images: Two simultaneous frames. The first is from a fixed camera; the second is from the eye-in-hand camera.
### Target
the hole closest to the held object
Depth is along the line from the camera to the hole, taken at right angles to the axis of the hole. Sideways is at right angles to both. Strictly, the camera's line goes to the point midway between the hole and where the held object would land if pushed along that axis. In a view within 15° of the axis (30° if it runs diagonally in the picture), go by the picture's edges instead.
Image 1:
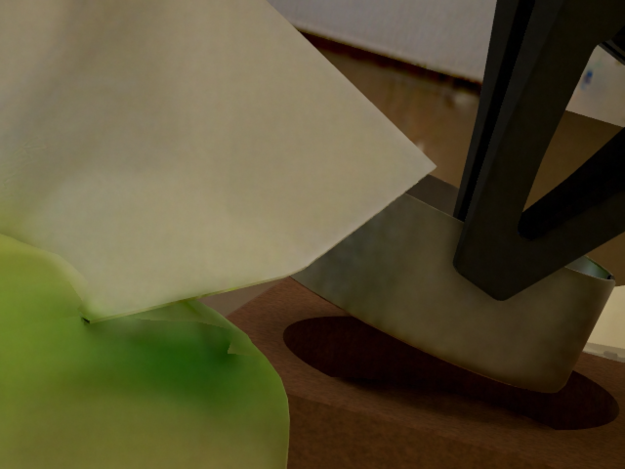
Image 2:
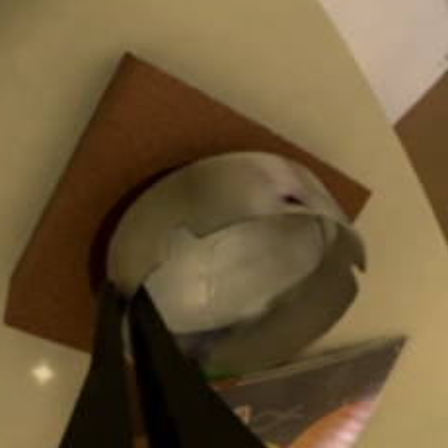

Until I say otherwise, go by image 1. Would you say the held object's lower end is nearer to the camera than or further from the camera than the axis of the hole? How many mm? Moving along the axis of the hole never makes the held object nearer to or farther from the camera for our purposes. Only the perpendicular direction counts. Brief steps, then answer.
Image 1: leading end at (407, 317), hole at (450, 369)
Image 2: leading end at (222, 248), hole at (197, 264)
Let g be the gap along the axis, d the offset away from image 1's camera, and s the offset to the right in image 1
s ≈ -13.0 mm
In image 1 it looks 9.8 mm out along the axis: 0.97 g + 0.24 d = 9.8
In image 2 it looks 10.3 mm across the axis (right is positive): 0.69 d - 0.72 s = 10.3
Solving: g = 9.8 mm, d = 1.4 mm
Answer: Further, 1.4 mm
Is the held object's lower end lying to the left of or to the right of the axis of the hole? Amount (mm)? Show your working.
Leading end at (407, 317), hole at (450, 369)
Gap along the axis ≈ 9.8 mm
Pushed straight in, it lands at (398, 356)
Its miss has a component of 54.0 px to the left
Scale that way ≈ 4.17 px/mm
Offset = 54.0 / 4.17 = 12.9 mm
Answer: Left, 12.9 mm
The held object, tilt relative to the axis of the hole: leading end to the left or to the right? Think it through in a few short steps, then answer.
Leading end at (407, 317)
20 mm back along its center line: (443, 242)
If it were straight, that would be at (425, 237)
The difference has a component of 18.9 px to the right
At about 4.2 px/mm, that's 18.9 / 4.2 = 4.5 mm
Its back end leans asin(4.5 / 20) = 13° that way, so its leading end points to the left
Answer: Left
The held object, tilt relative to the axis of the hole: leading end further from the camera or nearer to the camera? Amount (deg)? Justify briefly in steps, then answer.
If it were straight, the held object would be seen about 77° from end-on
It's seen about 82° from end-on
Its back end leans 82 - 77 = 5° further from the camera, so its leading end points nearer to the camera
Answer: Nearer, 5°
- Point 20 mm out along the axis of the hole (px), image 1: (469, 290)
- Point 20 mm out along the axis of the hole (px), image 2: (213, 293)
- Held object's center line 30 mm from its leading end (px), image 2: (249, 313)
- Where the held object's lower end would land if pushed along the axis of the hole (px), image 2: (214, 235)
